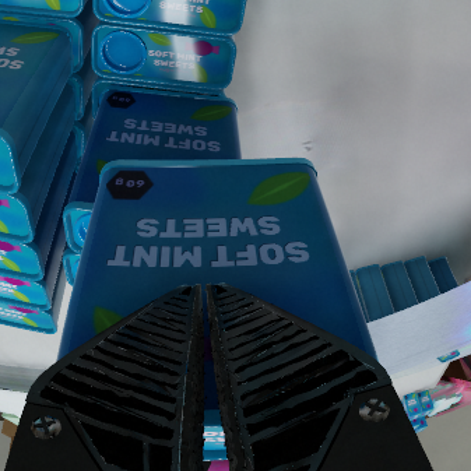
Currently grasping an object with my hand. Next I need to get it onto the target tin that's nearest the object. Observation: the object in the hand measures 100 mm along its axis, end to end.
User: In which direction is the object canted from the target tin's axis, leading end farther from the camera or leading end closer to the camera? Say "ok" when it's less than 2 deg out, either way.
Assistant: Farther
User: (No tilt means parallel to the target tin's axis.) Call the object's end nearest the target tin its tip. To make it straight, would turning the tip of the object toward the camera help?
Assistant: Yes
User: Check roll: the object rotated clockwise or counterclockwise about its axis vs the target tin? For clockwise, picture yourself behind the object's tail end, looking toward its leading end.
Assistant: Counterclockwise
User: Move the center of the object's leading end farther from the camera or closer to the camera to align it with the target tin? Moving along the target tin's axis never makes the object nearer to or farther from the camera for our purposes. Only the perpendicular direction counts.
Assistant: Closer
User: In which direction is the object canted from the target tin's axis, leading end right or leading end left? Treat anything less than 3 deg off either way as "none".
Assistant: none
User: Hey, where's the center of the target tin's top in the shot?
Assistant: [162, 58]
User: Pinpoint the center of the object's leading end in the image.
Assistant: [208, 194]
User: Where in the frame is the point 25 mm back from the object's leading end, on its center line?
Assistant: [210, 240]
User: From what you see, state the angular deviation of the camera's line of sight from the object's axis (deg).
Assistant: 42
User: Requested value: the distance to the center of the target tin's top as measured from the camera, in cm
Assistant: 25.4 cm
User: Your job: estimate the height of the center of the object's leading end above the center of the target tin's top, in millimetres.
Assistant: 100
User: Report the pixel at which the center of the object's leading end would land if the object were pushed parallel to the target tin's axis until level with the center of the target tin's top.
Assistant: [204, 70]
